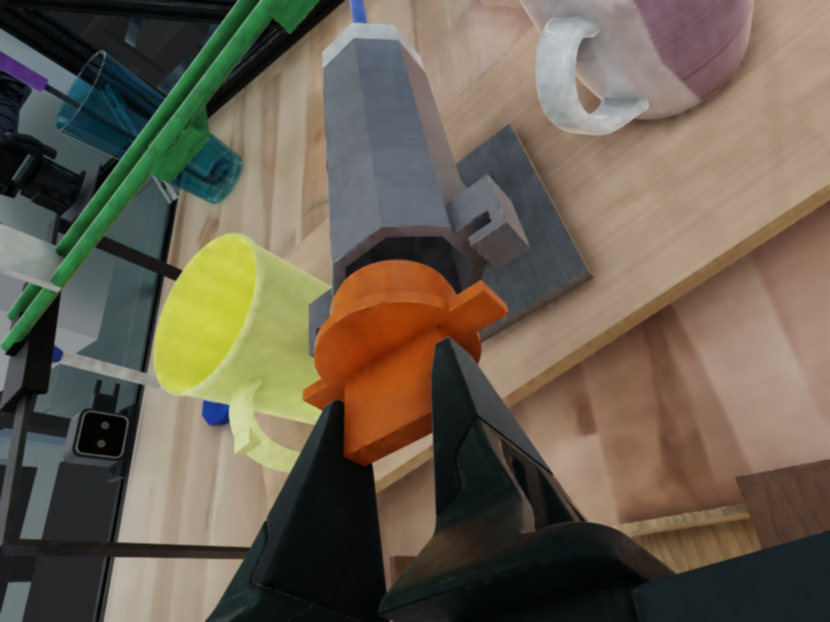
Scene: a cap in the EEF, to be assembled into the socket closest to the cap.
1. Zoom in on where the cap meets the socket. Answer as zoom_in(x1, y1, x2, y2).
zoom_in(240, 210, 550, 520)
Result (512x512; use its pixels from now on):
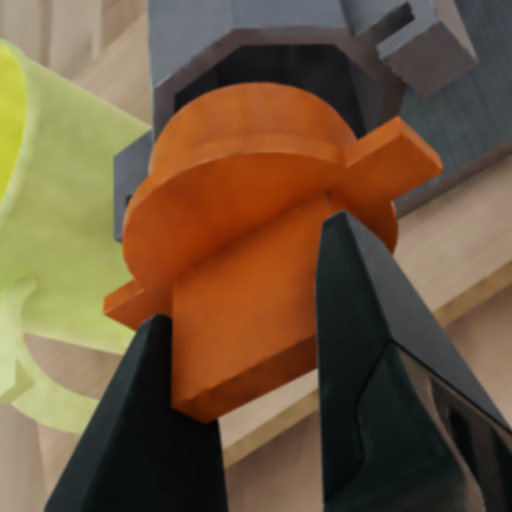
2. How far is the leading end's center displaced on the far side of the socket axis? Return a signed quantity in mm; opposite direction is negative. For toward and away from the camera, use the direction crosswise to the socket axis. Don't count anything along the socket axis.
-2.9
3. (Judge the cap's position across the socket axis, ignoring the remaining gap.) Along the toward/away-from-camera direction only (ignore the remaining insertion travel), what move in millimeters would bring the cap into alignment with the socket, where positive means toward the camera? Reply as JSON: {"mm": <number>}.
{"mm": -2.9}
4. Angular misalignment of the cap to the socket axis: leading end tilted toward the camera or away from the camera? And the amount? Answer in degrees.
Away, 2°
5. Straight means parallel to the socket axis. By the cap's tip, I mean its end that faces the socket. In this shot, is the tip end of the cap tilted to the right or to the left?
It's tilted to the right.
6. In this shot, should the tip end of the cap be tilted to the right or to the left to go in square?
It should be tilted to the left.
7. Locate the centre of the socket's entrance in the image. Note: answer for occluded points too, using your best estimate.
(278, 124)
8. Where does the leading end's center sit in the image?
(255, 155)
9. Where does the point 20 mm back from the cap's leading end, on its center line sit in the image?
(261, 239)
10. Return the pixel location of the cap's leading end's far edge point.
(266, 219)
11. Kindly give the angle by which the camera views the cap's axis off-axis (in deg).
45°
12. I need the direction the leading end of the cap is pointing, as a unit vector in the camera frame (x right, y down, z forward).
[-0.08, -0.72, 0.69]
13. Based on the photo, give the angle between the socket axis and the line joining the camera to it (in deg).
46°
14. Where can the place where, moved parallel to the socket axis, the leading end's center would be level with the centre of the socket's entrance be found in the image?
(249, 118)
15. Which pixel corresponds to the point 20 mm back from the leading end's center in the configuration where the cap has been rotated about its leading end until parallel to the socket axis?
(267, 241)
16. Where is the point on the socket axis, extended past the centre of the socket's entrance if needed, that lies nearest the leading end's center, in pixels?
(285, 161)
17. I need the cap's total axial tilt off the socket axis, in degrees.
4°
